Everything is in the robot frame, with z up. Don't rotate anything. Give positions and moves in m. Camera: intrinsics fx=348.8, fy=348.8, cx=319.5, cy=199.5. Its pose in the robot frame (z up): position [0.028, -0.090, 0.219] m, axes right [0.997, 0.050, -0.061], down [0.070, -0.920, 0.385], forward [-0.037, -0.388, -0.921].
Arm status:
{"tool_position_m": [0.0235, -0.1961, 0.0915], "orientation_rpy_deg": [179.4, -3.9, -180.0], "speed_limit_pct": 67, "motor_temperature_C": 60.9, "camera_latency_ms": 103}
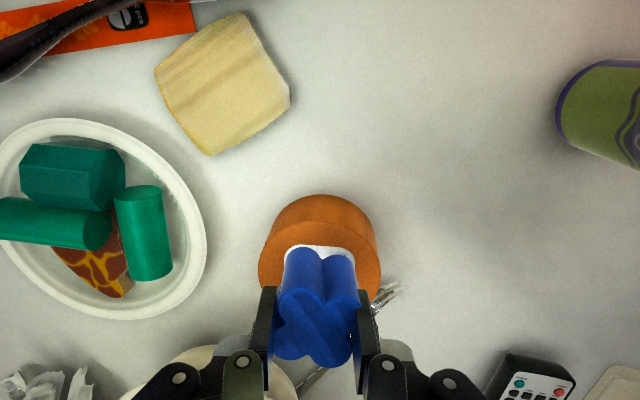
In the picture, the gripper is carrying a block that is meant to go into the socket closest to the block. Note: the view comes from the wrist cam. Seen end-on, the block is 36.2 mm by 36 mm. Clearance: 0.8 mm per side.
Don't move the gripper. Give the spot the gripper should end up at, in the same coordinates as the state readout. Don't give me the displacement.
[0.0235, -0.1961, 0.0915]

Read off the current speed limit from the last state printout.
67%

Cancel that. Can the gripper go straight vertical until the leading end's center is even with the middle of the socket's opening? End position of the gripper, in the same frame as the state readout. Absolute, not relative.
[0.0235, -0.1961, 0.0642]
